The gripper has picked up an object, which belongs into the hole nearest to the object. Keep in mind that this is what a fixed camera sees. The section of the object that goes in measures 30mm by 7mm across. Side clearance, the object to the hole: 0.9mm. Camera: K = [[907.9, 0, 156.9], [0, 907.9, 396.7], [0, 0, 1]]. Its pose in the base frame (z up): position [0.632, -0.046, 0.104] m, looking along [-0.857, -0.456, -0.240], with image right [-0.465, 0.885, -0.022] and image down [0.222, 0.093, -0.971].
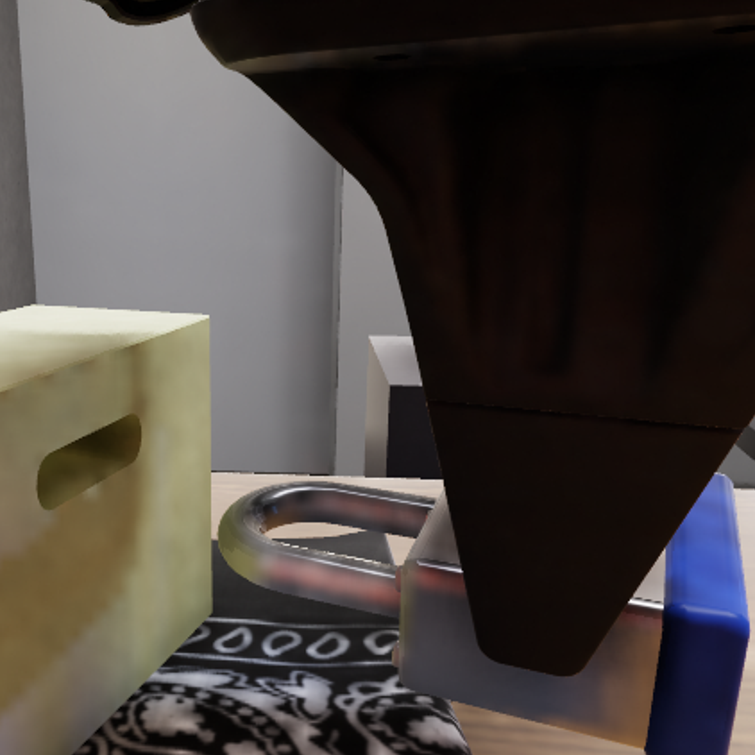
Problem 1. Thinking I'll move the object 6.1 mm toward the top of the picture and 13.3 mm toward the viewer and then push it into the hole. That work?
No. Twist the object 6 degrees clockwise, as seen from its back end. Then make that move, and slide it straight in.
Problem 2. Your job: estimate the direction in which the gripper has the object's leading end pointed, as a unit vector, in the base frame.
[-0.01, -1.00, 0.01]
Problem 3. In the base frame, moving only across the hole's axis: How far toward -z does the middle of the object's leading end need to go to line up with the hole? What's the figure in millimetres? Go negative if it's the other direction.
-10.7
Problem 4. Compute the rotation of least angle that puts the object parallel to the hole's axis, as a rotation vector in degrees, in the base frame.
[1, 0, 1]
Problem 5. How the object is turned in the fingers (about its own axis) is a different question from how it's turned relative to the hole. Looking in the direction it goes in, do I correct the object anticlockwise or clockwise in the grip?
clockwise
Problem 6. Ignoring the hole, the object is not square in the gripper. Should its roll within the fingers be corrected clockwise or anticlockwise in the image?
Clockwise
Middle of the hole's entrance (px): x=94, y=458
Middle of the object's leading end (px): x=225, y=517
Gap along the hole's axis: 18.5 mm
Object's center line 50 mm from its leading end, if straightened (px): x=557, y=573
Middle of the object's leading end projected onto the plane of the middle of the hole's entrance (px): x=126, y=501
